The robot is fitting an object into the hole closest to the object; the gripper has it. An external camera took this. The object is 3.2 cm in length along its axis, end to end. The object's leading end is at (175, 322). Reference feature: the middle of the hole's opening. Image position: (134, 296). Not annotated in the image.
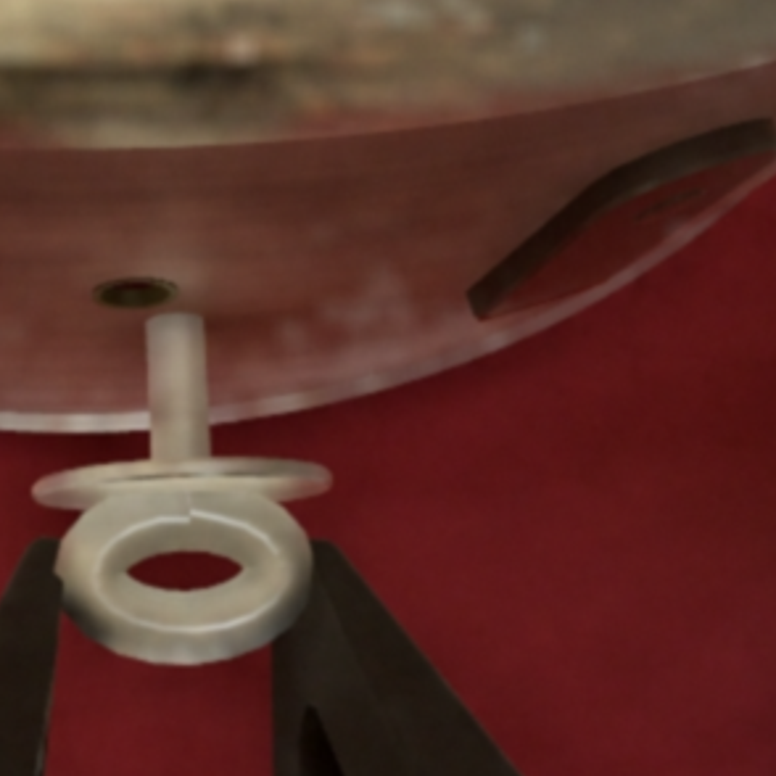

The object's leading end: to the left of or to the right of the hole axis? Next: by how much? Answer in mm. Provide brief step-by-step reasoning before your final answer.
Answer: Leading end at (175, 322), hole at (134, 296)
Gap along the axis ≈ 1.3 mm
Pushed straight in, it lands at (174, 308)
Its miss has a component of 38.5 px to the right
Scale that way ≈ 10.72 px/mm
Offset = 38.5 / 10.72 = 3.6 mm
=> Right, 3.6 mm
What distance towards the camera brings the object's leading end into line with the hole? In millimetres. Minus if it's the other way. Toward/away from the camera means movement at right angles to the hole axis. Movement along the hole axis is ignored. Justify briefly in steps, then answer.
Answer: Leading end at (175, 322), hole at (134, 296)
Gap along the axis ≈ 1.3 mm
Pushed straight in, it lands at (174, 308)
Its miss has a component of 14.3 px further from the camera
Scale that way ≈ 3.39 px/mm
Offset = 14.3 / 3.39 = 4.2 mm
=> +4.2
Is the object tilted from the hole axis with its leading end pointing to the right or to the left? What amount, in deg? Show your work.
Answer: Leading end at (175, 322)
30 mm back along its center line: (189, 645)
If it were straight, that would be at (195, 645)
The difference has a component of 6.0 px to the left
At about 11.23 px/mm, that's 6.0 / 11.23 = 0.5 mm
Its tail end leans asin(0.5 / 30) = 1° that way, so its leading end points to the right
=> Right, 1°
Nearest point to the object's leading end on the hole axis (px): (135, 310)
